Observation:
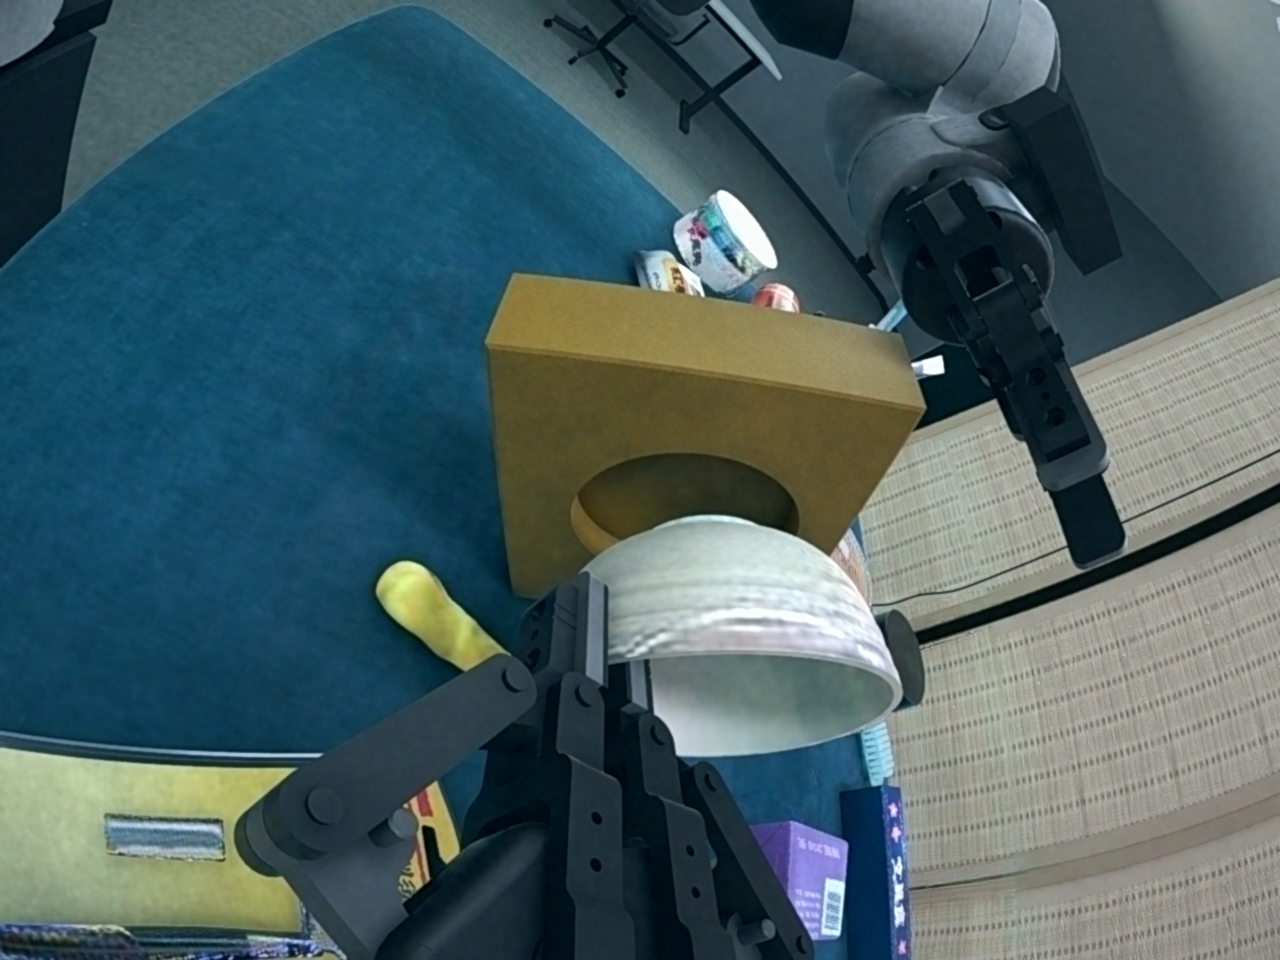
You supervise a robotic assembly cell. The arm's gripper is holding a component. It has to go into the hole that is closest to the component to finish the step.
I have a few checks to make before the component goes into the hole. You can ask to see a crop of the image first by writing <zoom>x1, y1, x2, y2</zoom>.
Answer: <zoom>510, 320, 950, 760</zoom>
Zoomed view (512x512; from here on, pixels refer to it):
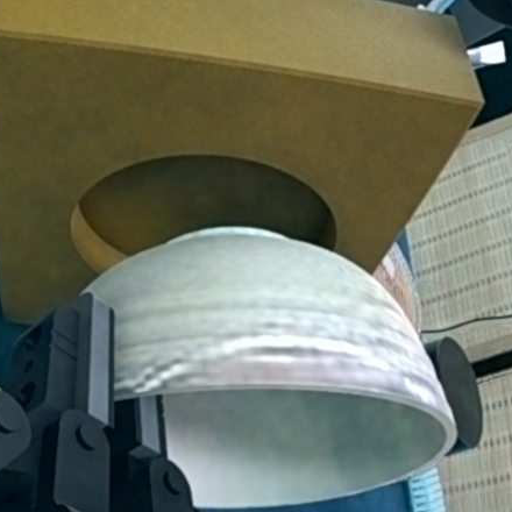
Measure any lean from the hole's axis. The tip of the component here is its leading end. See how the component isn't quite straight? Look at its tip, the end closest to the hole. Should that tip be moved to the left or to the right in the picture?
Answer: Right
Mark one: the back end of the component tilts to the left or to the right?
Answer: right
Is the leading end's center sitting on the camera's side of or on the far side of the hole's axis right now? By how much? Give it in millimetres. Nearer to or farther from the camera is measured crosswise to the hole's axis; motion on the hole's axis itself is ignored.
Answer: 1.3 mm to the camera's side
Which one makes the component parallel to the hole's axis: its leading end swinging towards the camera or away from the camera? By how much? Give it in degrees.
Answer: 1 degree away
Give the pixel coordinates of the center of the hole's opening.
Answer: (203, 241)
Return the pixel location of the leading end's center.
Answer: (228, 273)
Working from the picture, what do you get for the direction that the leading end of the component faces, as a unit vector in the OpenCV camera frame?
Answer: [0.04, -0.79, 0.61]
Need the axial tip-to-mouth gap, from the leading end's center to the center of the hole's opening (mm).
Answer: 12.2
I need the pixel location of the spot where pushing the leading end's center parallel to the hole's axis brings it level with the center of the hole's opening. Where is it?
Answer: (229, 240)
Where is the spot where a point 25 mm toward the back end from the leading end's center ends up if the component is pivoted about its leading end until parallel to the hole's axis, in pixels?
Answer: (227, 346)
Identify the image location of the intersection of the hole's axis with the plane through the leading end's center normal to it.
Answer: (202, 274)
